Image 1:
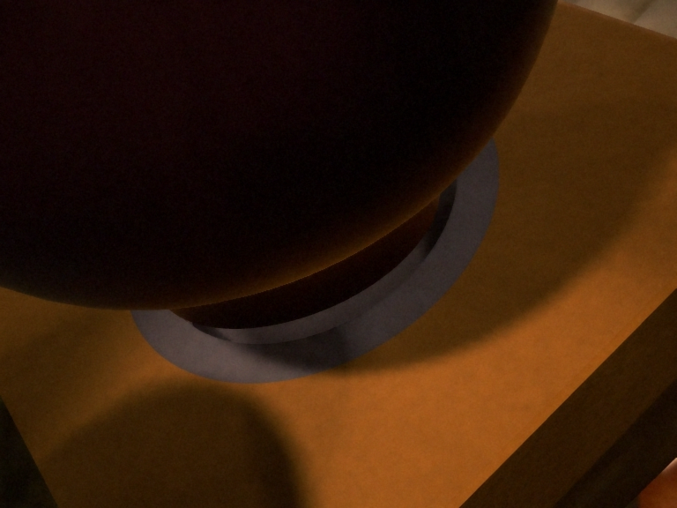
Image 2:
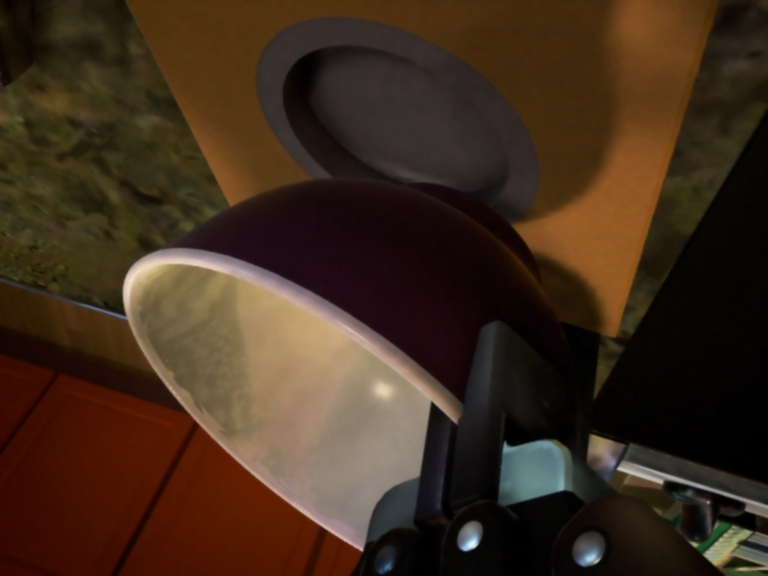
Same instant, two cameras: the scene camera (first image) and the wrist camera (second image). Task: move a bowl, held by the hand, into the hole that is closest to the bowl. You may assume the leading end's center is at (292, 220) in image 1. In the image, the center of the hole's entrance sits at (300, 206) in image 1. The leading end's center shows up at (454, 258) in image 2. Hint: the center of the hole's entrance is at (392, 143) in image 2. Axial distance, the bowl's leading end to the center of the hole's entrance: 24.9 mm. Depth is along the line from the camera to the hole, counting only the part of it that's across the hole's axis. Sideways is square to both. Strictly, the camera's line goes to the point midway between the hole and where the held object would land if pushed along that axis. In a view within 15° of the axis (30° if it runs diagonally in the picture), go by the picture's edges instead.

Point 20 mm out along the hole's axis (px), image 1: (262, 142)
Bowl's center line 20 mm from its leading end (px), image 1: (249, 121)
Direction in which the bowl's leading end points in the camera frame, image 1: [0.30, 0.75, 0.59]
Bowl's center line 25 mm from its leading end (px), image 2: (406, 322)
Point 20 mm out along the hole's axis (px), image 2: (363, 196)
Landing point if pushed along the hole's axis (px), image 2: (486, 189)
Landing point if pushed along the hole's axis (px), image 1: (343, 301)
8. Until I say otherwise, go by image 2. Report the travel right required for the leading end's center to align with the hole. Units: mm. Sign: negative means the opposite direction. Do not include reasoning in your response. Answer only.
-29.8
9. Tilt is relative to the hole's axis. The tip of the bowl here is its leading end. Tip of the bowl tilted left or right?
Right
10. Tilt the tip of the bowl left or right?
Left
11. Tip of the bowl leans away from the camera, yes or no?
Yes
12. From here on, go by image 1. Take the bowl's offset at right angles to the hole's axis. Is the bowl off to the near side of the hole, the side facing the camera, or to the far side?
near
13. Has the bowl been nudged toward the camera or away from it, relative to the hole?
Toward it
